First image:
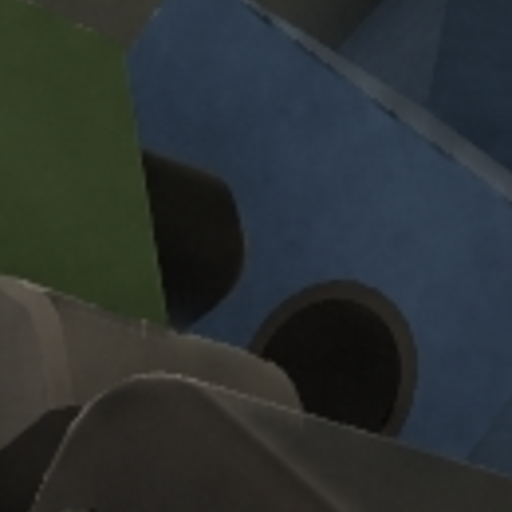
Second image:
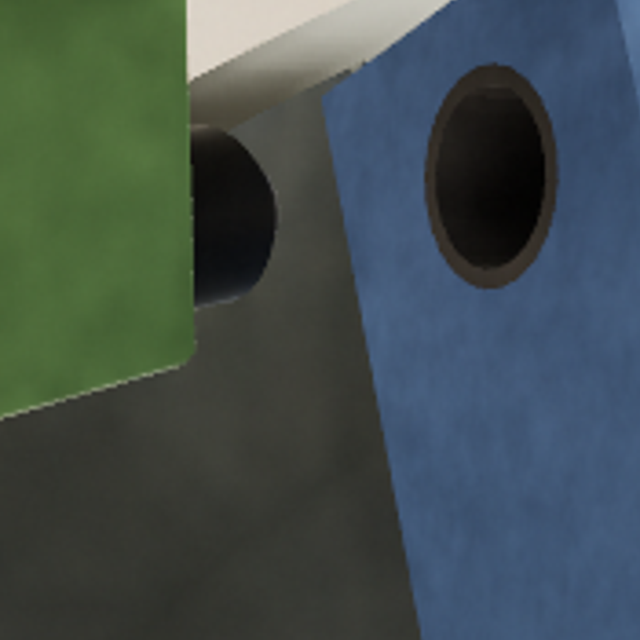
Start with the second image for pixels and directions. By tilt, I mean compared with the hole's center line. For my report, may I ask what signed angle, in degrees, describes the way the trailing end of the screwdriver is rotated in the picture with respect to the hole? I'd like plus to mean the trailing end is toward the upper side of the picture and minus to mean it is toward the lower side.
-8°
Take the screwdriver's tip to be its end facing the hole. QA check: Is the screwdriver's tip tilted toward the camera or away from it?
The tip is tilted 14° away from the camera.
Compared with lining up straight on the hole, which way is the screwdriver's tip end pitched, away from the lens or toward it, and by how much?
Away from the lens, 14°
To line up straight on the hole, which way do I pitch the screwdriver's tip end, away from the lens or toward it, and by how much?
Toward the lens, 14°
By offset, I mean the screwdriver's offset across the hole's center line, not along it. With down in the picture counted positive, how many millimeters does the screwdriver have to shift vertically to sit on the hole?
-2.3 mm
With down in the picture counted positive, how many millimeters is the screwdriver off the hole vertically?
2.3 mm
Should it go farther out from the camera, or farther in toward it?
Farther in toward the camera, 3.4 mm.
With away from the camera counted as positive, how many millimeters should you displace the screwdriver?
-3.4 mm
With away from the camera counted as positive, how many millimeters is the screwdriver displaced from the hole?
3.4 mm
